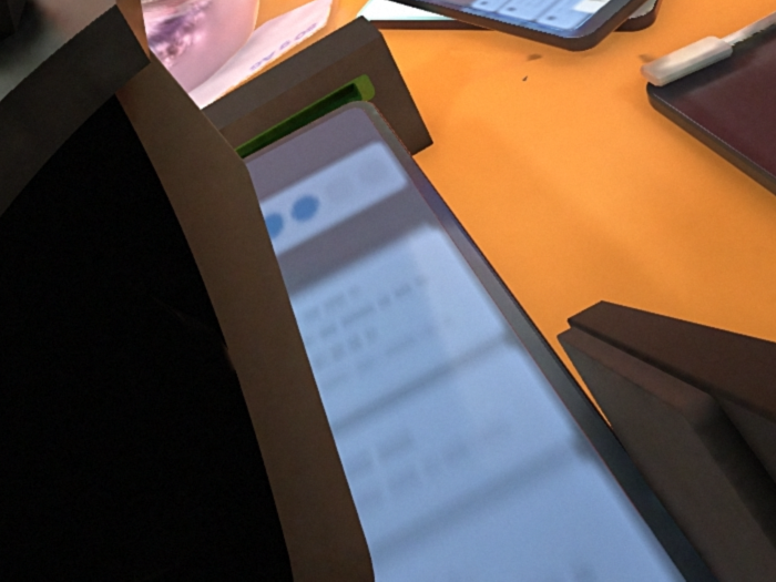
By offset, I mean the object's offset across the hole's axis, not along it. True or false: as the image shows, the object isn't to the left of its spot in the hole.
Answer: False

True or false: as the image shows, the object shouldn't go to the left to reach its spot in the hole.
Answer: True

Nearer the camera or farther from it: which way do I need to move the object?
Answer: Farther from it.

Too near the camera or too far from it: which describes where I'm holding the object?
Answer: Too near the camera.

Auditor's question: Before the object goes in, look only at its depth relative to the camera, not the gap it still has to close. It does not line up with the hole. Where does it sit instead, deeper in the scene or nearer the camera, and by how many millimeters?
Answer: Nearer the camera, 16 mm

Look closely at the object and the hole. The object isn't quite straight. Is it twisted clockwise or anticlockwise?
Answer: clockwise

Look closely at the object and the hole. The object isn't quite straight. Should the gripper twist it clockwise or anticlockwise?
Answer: anticlockwise

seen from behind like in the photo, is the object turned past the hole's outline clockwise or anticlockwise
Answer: clockwise
